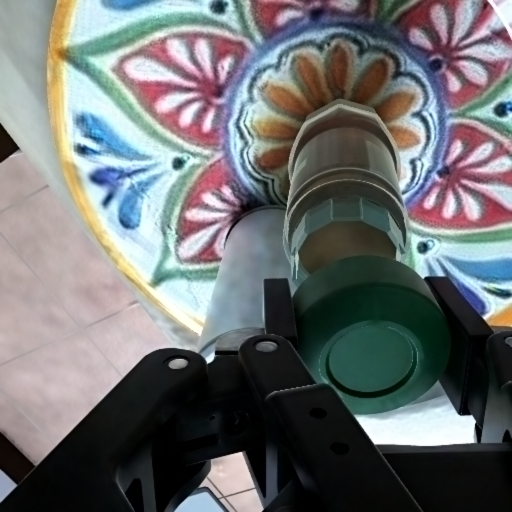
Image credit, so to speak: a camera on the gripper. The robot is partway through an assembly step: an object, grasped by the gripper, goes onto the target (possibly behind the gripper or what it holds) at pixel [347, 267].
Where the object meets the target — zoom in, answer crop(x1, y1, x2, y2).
crop(240, 140, 500, 400)
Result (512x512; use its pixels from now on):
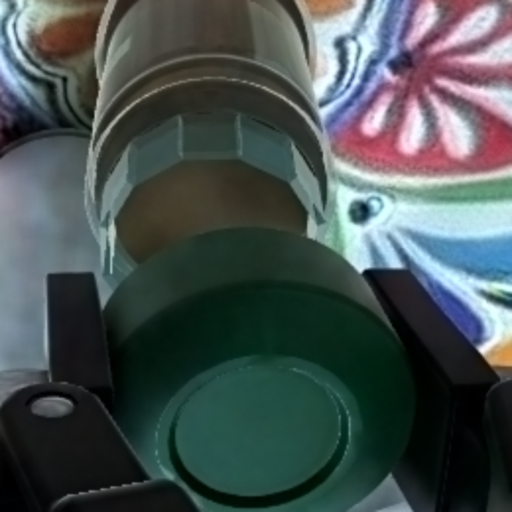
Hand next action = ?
Tilt the object's rear end 6.2 degrees left, pivoting on its leading end. Move the object 2.6 mm left and 3.4 mm closer to the camera. Then slide it straight on.
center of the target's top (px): [212, 251]
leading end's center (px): [236, 353]
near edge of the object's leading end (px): [228, 226]
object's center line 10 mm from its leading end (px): [248, 397]
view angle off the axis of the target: 31.7 degrees
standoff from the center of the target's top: 21.3 mm
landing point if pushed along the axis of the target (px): [230, 269]
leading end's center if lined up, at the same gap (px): [216, 333]
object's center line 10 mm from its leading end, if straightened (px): [239, 399]
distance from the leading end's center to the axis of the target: 4.3 mm
